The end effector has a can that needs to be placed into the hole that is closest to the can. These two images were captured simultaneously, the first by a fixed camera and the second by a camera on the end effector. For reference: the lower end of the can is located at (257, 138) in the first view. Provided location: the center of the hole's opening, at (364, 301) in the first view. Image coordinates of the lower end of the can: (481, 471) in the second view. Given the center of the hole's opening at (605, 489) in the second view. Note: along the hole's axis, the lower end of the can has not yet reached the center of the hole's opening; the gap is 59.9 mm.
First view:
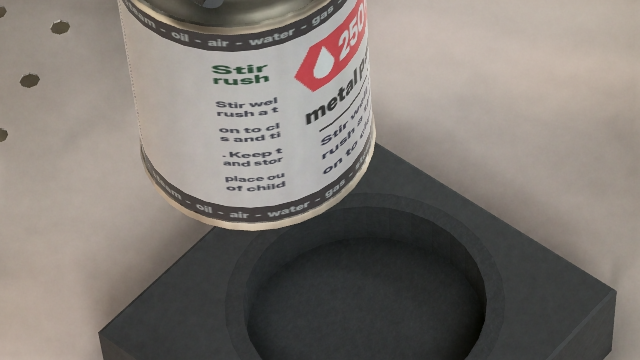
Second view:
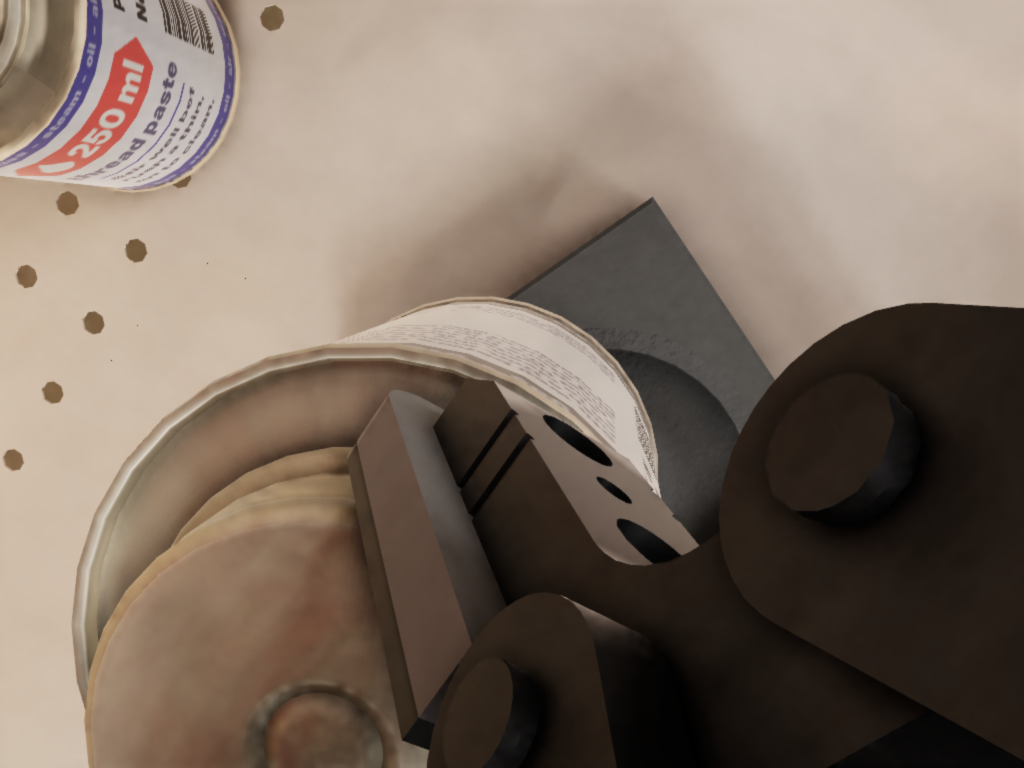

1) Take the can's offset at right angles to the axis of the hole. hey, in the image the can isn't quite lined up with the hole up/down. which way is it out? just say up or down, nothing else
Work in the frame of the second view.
up

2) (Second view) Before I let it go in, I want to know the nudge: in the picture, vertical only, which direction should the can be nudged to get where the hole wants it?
Down

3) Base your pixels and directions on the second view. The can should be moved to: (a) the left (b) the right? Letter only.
b

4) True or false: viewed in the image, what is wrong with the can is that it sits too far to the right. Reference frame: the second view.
False

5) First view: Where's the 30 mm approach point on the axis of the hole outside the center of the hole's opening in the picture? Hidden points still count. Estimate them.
(361, 238)

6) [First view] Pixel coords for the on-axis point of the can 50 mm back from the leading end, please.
(244, 14)

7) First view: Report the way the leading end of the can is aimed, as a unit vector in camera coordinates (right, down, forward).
[0.05, 0.64, 0.77]

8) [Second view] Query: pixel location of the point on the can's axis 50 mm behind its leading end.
(429, 562)

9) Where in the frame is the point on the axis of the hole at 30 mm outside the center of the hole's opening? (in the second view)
(606, 526)

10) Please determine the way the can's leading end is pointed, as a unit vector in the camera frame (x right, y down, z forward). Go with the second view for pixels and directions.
[0.11, -0.15, 0.98]

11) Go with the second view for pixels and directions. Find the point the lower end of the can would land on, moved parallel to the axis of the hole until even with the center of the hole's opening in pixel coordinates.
(512, 412)

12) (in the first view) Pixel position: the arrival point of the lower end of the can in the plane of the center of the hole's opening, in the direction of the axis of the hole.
(270, 269)
